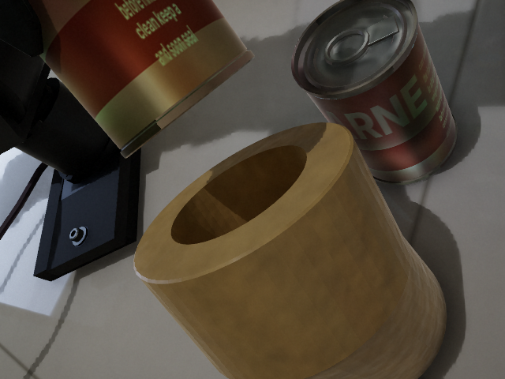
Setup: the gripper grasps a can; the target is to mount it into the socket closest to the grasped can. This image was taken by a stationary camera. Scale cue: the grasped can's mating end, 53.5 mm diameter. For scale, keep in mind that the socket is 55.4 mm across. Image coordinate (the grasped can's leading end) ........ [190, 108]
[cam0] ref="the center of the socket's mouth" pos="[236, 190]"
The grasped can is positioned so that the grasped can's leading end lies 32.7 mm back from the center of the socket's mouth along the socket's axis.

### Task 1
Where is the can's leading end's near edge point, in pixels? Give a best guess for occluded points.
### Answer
[190, 108]
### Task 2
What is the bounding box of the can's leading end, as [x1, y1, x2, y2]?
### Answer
[125, 57, 255, 159]
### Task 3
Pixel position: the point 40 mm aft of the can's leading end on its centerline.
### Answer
[107, 2]
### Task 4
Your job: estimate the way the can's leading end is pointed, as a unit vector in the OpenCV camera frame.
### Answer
[0.60, 0.76, 0.24]
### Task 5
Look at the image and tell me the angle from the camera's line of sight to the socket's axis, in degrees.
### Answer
70°
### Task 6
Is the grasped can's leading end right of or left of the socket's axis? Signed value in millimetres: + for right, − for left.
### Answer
2.3
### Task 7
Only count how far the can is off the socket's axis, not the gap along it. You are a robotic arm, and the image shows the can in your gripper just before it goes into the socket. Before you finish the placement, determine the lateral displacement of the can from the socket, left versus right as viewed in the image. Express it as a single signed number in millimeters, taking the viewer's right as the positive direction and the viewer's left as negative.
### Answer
+2.3 mm
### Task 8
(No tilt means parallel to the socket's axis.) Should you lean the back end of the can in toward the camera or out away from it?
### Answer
toward
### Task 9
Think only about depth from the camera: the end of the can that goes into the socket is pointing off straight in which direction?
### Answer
Toward the camera
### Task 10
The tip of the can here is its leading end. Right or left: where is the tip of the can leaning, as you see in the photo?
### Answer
right
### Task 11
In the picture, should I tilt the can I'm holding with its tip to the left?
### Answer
Yes
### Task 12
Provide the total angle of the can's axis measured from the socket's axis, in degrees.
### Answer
9°
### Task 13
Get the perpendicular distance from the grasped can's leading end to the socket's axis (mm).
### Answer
2.6 mm
